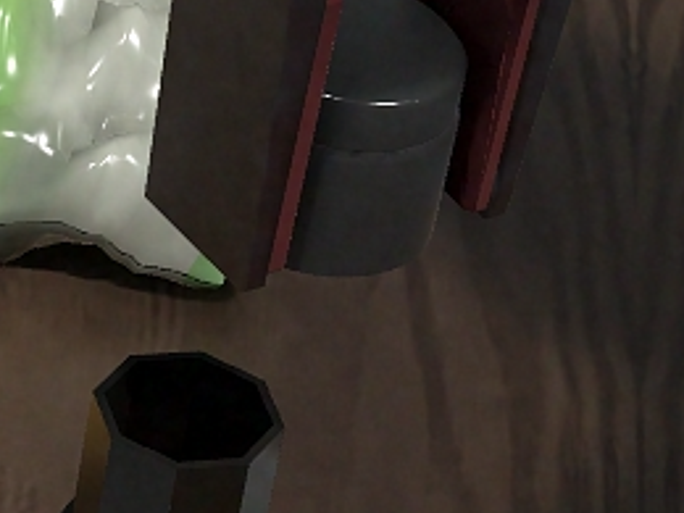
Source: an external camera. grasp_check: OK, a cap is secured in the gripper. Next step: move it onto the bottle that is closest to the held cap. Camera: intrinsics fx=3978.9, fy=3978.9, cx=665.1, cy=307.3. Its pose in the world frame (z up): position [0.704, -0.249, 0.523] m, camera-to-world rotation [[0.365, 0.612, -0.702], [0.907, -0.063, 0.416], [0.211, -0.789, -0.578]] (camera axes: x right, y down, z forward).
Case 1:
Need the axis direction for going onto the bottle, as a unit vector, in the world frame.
[0.00, 0.00, -1.00]
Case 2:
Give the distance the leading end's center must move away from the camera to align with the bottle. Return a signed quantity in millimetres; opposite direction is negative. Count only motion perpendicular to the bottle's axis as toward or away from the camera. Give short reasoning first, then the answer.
Leading end at [316, 205], bottle at [188, 408]
Gap along the axis ≈ 30.2 mm
Pushed straight on, it lands at [281, 384]
Its miss has a component of 40.5 px farther from the camera
Scale that way ≈ 4.57 px/mm
Offset = 40.5 / 4.57 = 8.9 mm
So: -8.9
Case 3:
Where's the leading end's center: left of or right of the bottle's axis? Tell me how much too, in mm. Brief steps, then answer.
Leading end at [316, 205], bottle at [188, 408]
Gap along the axis ≈ 30.2 mm
Pushed straight on, it lands at [281, 384]
Its miss has a component of 86.2 px right
Scale that way ≈ 7.48 px/mm
Offset = 86.2 / 7.48 = 11.5 mm
So: Right, 11.5 mm
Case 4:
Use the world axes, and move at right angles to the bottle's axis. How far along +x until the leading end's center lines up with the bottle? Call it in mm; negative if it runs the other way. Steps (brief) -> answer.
Move right ≈ -11.5 mm, along [0.40, 0.92, 0.00]
Move farther from the camera ≈ -8.9 mm, along [-0.92, 0.40, 0.00]
x: -11.5 × 0.4 + -8.9 × -0.92 = 3.6 mm
So: 3.6
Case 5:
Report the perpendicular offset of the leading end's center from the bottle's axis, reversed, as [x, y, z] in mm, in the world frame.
[3.5, -14.1, 0.0]
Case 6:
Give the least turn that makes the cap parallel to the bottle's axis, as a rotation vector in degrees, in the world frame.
[1, 0, 0]
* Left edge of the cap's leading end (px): [199, 181]
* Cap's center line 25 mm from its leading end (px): [350, 47]
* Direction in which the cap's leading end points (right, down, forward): [-0.22, 0.79, 0.57]
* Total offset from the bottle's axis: 14.5 mm
